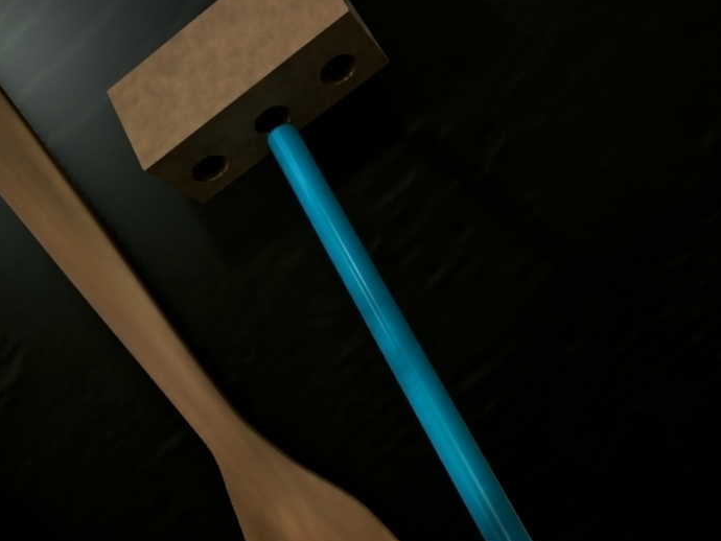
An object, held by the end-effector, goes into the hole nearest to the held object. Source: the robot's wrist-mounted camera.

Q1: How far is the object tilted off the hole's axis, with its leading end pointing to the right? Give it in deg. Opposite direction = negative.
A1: 0.2
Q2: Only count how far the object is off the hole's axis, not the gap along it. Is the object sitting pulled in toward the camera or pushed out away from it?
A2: Pushed out away from the camera, 3 mm.
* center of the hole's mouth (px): [273, 120]
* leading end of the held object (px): [280, 133]
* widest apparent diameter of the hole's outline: 40 px
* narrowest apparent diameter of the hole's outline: 25 px
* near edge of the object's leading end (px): [275, 124]
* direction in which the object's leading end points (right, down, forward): [-0.45, -0.80, 0.40]
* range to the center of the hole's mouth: 19.8 cm
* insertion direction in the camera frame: [-0.45, -0.80, 0.40]
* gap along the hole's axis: 2 mm
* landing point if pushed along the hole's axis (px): [276, 126]
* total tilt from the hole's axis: 0.3°
